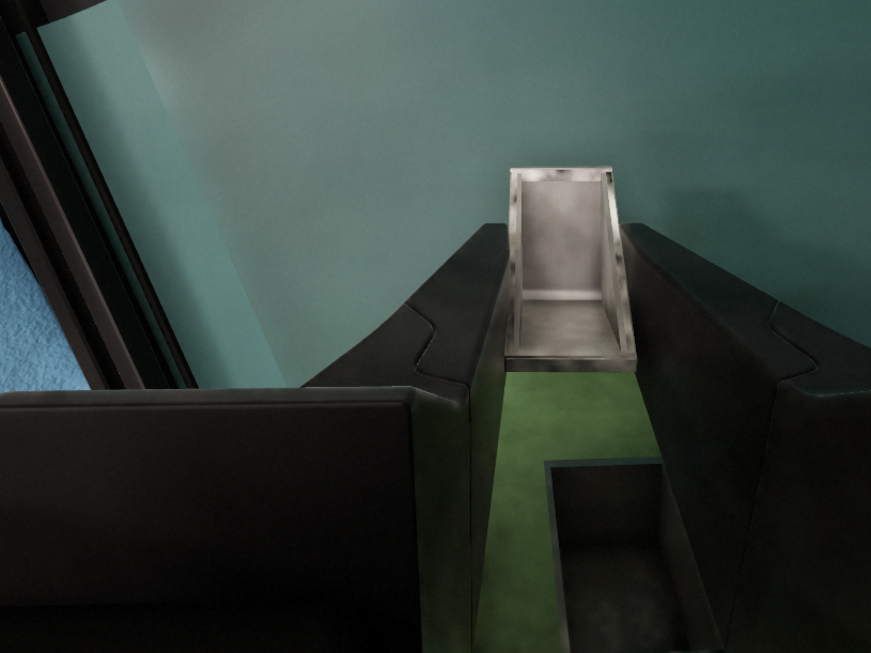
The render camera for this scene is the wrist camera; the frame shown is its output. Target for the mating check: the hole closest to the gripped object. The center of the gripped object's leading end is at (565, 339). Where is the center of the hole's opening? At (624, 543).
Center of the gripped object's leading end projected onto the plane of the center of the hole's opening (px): (565, 466)
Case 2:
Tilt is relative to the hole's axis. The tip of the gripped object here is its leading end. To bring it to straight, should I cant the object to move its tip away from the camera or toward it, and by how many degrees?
Tip away from the camera, 12.4°
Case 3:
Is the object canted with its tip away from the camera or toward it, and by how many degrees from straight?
Tip toward the camera, 12.4°
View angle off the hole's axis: 45.2 degrees
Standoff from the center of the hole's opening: 24.1 mm
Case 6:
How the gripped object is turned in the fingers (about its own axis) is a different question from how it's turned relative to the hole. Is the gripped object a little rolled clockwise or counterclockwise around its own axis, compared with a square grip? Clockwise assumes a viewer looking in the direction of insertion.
Clockwise
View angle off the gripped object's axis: 72.1 degrees
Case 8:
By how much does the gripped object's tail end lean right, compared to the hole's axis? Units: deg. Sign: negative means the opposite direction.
-0.8
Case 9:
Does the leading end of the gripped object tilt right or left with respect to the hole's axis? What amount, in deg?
0.8 degrees right
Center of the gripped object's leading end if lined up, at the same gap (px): (627, 399)
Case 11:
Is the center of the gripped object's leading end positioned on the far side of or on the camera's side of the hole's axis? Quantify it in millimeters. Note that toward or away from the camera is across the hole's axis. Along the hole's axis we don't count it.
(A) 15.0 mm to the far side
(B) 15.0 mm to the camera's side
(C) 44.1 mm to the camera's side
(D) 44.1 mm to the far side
A
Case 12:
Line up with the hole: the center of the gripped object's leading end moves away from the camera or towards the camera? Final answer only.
Towards
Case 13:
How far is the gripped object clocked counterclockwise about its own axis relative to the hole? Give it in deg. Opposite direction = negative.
-2.8
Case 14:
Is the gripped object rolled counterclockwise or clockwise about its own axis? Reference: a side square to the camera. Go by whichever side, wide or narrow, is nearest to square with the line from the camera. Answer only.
Counterclockwise
